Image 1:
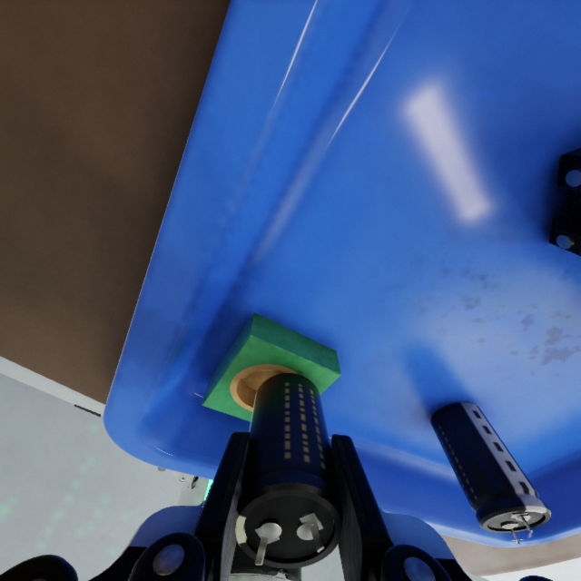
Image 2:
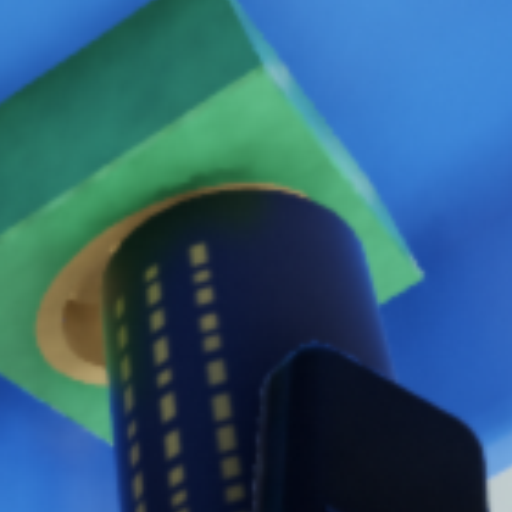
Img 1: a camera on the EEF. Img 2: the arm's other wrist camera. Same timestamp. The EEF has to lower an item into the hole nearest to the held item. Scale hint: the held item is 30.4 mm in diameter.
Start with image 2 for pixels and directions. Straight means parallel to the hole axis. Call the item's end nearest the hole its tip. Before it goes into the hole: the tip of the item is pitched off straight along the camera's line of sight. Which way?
Away from the lens
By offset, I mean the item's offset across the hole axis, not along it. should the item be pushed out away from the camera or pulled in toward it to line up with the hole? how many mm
pushed out away from the camera, 7.9 mm
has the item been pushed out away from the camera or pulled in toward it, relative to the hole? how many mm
pulled in toward the camera, 7.9 mm
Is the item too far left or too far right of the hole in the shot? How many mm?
Right, 5.3 mm
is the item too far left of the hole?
no
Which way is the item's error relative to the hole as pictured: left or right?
Right
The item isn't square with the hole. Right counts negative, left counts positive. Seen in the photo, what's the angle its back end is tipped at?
11°
